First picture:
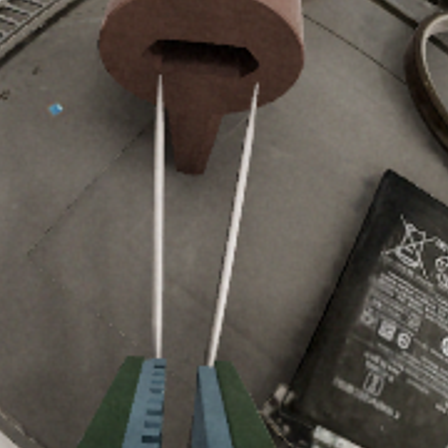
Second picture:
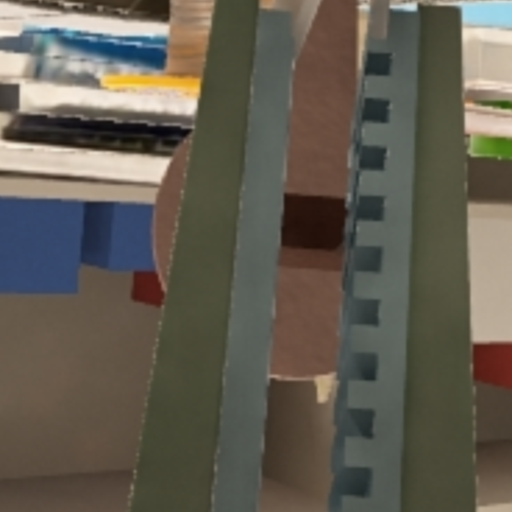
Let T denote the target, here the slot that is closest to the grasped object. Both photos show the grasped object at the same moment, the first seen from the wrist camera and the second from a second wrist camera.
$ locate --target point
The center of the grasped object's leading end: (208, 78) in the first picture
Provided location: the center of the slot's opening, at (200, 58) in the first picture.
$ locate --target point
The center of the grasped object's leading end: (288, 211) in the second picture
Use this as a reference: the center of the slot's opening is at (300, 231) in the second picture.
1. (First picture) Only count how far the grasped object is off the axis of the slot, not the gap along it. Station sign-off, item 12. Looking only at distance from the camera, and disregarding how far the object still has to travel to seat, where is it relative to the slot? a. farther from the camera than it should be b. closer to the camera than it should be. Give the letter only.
a

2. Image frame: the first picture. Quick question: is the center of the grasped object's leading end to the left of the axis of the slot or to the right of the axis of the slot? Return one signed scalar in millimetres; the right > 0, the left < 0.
1.9

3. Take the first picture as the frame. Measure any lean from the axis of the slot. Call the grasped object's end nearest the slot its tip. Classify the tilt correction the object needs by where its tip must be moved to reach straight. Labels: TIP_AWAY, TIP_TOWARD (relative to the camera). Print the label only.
TIP_AWAY
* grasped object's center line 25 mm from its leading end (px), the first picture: (198, 194)
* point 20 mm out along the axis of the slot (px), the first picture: (192, 136)
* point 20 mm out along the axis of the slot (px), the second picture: (308, 241)
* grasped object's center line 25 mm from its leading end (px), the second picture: (300, 163)
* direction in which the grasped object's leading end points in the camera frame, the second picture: [-0.09, 0.31, 0.95]
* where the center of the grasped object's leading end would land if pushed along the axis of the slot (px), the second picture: (287, 210)
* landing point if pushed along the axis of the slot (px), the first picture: (209, 68)
